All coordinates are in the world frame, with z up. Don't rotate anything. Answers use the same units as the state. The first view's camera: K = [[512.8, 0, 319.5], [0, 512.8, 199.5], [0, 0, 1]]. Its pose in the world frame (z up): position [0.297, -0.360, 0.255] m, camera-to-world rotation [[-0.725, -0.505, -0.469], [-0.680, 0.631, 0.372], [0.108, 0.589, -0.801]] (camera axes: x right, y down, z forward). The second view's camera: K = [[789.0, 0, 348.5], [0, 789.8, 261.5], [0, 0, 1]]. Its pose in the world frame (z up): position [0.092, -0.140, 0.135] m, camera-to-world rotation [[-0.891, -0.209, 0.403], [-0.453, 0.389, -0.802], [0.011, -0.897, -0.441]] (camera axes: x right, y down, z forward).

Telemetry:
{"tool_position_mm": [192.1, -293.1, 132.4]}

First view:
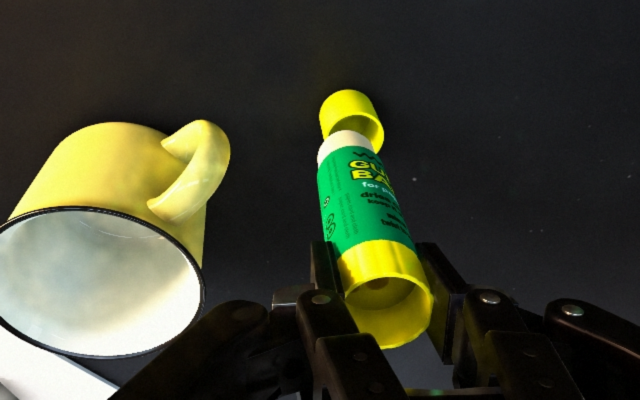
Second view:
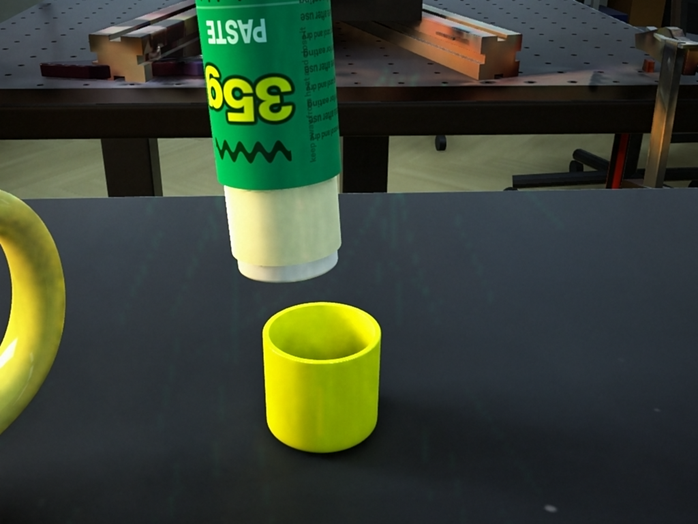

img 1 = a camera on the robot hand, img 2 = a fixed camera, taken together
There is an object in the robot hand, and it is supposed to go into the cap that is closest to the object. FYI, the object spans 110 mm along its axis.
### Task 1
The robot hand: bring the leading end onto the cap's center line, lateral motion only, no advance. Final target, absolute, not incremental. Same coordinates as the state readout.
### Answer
[184.4, -296.1, 132.4]
